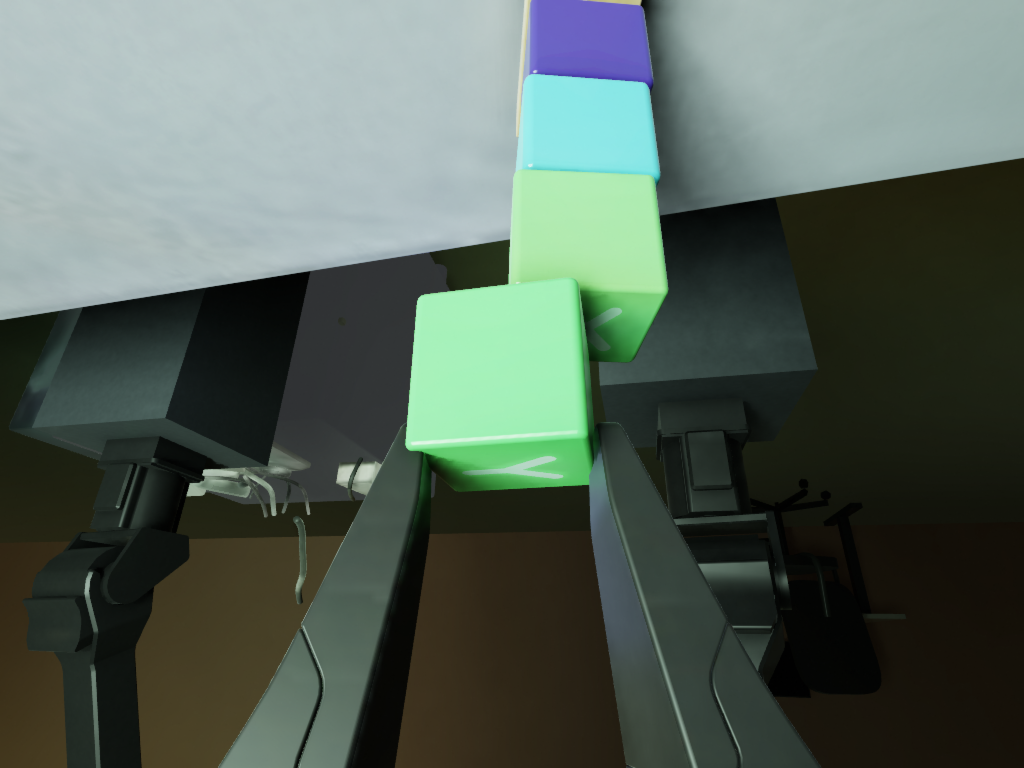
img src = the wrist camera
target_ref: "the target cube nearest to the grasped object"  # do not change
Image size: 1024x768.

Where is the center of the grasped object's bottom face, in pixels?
(510, 326)

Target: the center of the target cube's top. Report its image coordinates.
(579, 329)

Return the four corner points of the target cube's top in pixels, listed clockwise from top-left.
(510, 284), (672, 291), (633, 365), (506, 360)

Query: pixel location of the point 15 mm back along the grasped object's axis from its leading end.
(510, 395)

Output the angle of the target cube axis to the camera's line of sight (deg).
59

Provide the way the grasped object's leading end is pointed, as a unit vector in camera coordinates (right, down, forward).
[-0.01, -0.90, 0.43]

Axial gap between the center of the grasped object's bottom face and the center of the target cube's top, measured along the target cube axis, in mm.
1.4 mm

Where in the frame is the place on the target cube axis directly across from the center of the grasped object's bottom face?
(579, 335)

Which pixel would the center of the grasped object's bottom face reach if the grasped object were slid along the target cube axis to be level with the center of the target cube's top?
(510, 319)

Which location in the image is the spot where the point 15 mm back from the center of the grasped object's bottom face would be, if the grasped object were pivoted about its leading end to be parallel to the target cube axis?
(508, 394)

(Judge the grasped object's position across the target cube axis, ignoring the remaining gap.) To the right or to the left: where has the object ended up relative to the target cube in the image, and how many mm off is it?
To the left, 14.0 mm

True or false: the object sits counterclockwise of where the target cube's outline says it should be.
True.

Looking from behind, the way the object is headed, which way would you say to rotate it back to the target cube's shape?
Clockwise.

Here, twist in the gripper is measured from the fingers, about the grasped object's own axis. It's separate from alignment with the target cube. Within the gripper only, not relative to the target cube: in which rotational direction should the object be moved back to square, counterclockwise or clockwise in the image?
Clockwise

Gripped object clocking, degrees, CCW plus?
+13°

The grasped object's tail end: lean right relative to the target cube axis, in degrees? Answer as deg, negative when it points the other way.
+1

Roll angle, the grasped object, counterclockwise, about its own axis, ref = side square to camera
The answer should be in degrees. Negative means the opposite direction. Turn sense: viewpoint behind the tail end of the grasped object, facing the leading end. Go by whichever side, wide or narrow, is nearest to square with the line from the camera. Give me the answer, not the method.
+11

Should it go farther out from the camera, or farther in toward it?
Farther out from the camera, 4.2 mm.

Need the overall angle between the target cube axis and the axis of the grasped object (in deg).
1
